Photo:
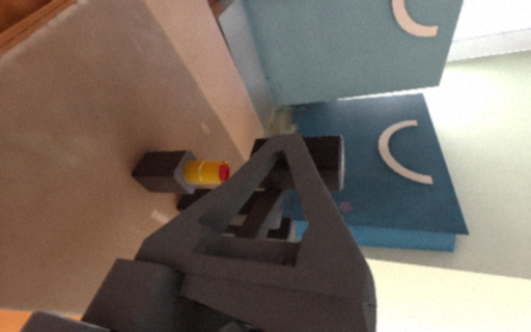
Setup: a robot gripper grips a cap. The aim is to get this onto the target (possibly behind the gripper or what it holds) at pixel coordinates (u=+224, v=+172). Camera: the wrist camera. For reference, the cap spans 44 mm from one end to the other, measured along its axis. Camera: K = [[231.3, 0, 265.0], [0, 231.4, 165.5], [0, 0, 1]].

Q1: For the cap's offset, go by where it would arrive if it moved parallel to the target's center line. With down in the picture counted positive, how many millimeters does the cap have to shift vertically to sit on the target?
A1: 5.0 mm
